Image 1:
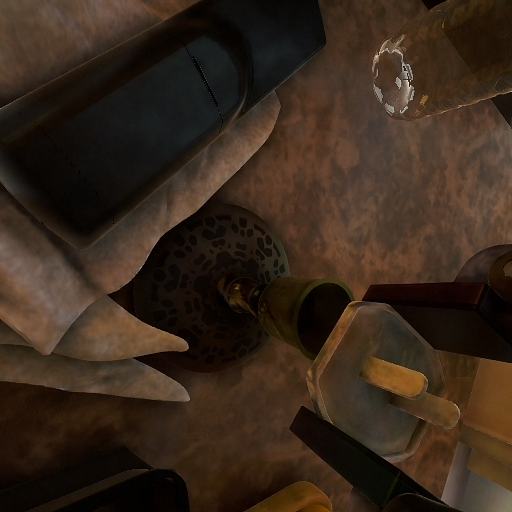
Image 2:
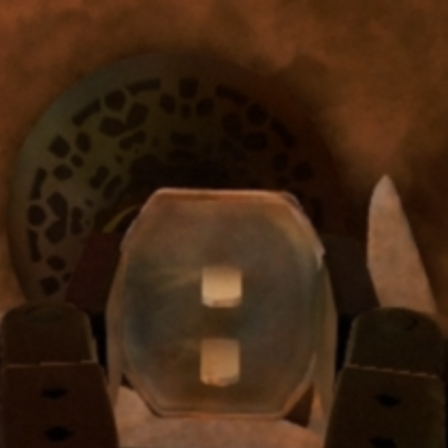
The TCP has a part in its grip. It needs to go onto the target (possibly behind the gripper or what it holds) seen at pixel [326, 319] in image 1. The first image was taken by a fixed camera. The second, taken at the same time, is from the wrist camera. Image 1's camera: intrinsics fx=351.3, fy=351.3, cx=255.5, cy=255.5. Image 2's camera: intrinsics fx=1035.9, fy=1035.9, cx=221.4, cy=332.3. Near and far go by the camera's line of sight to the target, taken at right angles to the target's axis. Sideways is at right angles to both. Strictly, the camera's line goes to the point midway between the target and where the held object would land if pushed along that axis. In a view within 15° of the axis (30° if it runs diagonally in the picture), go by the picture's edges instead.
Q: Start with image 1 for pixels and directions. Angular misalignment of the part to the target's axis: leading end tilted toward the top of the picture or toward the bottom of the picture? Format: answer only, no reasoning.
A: Down
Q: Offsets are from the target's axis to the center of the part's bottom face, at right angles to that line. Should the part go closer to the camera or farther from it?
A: Farther
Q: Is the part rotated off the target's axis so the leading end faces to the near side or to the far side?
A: Far side
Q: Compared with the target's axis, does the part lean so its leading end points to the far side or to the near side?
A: Far side
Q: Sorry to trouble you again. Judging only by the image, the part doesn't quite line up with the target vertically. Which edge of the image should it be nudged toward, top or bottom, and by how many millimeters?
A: Top, 12 mm
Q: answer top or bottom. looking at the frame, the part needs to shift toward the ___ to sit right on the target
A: top
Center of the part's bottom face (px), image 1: (376,379)
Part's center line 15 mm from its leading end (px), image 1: (425,398)
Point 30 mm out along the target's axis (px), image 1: (401,341)
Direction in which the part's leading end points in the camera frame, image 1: [-0.42, 0.04, 0.91]
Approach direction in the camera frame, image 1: [-0.51, -0.05, 0.86]
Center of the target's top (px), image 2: (156,267)
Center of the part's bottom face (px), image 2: (221,305)
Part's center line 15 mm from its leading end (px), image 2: (220,334)
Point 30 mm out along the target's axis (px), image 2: (145,291)
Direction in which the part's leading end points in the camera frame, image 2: [0.00, -0.33, 0.95]
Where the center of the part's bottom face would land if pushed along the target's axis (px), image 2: (221,279)
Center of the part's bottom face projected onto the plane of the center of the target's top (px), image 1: (304,348)
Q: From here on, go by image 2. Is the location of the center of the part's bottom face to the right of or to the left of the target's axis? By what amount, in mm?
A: Right, 13 mm
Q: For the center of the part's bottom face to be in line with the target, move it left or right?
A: Left
